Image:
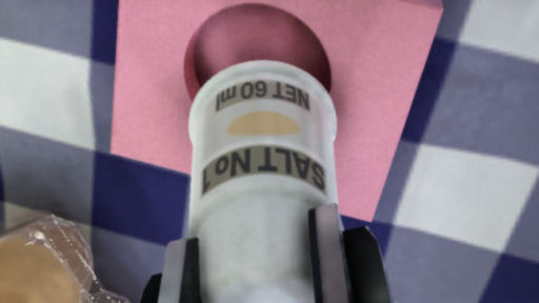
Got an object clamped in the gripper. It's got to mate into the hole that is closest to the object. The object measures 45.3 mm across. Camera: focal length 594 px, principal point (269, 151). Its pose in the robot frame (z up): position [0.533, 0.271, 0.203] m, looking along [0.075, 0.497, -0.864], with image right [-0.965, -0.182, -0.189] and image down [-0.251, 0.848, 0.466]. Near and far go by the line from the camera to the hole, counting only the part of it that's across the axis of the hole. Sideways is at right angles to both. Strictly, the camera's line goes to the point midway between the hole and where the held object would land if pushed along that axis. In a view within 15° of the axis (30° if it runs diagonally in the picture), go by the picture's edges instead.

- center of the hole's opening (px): (256, 78)
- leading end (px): (262, 124)
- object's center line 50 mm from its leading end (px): (264, 240)
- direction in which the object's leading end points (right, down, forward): [-0.02, -0.60, 0.80]
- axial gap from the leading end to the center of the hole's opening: 8.2 mm
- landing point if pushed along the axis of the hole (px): (267, 113)
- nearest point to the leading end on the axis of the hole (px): (250, 87)

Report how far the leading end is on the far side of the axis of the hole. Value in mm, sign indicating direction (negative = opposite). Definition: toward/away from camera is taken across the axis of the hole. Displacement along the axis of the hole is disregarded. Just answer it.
9.0

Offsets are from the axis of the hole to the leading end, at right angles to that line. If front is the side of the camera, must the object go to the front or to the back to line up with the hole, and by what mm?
To the front, 9.0 mm.

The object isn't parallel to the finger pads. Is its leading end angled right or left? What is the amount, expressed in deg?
0°

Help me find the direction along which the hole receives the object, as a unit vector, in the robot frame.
[0.00, 0.00, -1.00]

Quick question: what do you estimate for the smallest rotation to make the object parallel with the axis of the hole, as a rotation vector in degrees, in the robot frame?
[7, 13, 0]

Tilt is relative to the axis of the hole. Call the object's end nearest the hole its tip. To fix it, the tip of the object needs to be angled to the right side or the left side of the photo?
It needs to be angled to the right side.

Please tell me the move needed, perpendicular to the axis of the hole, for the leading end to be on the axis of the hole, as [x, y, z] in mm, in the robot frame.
[5.9, -10.8, 0.0]

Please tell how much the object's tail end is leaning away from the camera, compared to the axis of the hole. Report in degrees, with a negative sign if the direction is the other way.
3

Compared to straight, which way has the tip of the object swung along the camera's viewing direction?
Toward the camera
